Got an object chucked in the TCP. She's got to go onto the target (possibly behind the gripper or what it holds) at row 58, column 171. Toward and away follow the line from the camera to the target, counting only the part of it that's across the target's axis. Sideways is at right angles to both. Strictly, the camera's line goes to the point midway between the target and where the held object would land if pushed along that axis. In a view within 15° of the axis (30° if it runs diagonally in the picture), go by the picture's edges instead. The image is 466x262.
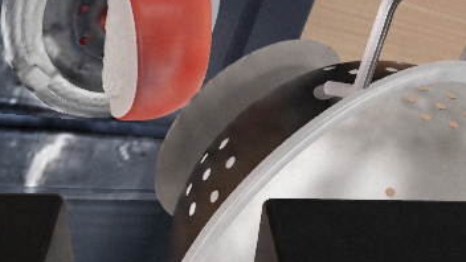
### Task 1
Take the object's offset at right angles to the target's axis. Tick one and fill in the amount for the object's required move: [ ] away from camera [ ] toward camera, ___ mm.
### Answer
Toward camera, 5.5 mm
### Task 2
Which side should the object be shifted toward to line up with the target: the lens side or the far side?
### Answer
the lens side
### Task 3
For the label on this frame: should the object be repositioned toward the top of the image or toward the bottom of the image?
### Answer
Top
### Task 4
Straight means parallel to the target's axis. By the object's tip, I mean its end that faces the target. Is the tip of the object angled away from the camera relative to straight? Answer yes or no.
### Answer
no
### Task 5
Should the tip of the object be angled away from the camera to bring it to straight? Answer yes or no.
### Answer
yes
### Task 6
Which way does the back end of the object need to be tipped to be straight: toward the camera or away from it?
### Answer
The back end needs to be tipped toward the camera.
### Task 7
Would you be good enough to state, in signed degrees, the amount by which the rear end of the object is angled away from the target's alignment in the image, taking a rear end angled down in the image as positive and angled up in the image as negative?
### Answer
+7°
